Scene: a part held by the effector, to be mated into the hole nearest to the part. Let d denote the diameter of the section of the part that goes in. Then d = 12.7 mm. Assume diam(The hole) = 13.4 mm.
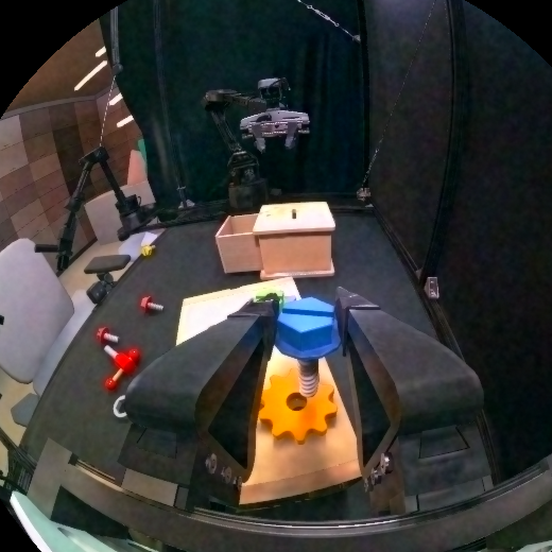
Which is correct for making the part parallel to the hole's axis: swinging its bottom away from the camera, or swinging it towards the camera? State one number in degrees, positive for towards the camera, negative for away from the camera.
-8
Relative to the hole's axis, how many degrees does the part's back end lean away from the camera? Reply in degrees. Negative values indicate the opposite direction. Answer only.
8
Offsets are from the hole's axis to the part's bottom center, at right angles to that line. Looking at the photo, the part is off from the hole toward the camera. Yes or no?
No
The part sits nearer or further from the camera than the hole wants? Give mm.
Further, 2 mm.
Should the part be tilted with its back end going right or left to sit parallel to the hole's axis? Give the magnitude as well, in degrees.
Left, 1°
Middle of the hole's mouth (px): (296, 401)
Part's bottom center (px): (308, 390)
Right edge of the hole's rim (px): (306, 400)
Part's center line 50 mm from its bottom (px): (307, 327)
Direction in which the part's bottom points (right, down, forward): [0.05, 0.82, 0.57]
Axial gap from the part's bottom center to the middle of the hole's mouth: 11 mm
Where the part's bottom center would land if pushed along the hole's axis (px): (309, 398)
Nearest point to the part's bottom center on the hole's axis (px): (295, 393)
